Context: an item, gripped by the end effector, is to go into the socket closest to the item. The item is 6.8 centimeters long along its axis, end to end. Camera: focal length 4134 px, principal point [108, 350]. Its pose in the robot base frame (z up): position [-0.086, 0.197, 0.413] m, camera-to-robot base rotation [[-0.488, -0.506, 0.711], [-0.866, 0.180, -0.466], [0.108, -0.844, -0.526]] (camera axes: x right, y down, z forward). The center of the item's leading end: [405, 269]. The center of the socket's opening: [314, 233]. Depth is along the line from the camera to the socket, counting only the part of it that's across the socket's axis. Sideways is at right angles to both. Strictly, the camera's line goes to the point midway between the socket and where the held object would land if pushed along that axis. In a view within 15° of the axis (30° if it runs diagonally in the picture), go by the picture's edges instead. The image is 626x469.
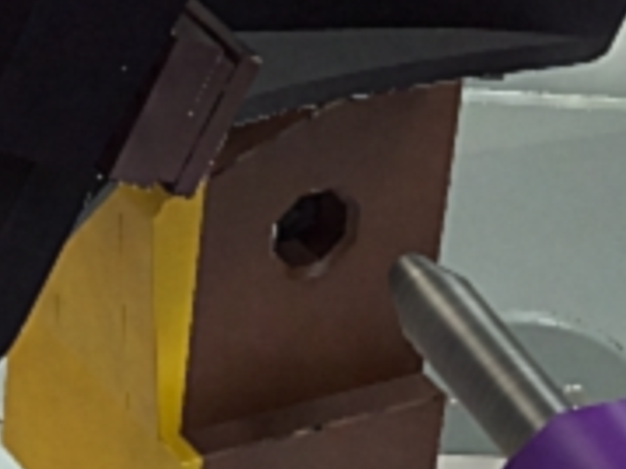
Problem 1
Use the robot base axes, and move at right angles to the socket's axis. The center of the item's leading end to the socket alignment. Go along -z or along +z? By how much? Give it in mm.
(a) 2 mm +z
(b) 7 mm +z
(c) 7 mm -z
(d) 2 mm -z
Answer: d

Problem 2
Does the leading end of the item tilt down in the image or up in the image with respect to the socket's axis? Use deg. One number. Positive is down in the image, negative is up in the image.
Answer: -5.6

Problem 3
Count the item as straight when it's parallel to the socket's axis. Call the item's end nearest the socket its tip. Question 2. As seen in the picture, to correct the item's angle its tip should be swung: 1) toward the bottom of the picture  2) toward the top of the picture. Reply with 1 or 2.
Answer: 1

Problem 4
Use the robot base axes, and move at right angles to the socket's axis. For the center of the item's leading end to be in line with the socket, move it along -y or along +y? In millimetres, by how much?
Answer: 2 mm +y

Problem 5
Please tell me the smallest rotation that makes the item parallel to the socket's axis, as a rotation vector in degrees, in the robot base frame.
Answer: [0, 3, 5]

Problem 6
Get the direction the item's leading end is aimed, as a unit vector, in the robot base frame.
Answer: [0.99, -0.08, 0.06]

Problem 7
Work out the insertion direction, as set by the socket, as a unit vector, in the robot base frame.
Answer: [1.00, 0.00, 0.00]

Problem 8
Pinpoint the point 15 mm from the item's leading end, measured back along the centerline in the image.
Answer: [488, 370]

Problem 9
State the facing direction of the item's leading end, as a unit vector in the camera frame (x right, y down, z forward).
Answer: [-0.41, -0.57, 0.72]

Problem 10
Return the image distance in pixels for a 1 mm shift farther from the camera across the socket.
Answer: 8.0

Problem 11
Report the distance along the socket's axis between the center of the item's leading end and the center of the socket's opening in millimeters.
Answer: 11 mm

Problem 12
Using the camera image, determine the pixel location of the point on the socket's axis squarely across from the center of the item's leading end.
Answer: [383, 297]
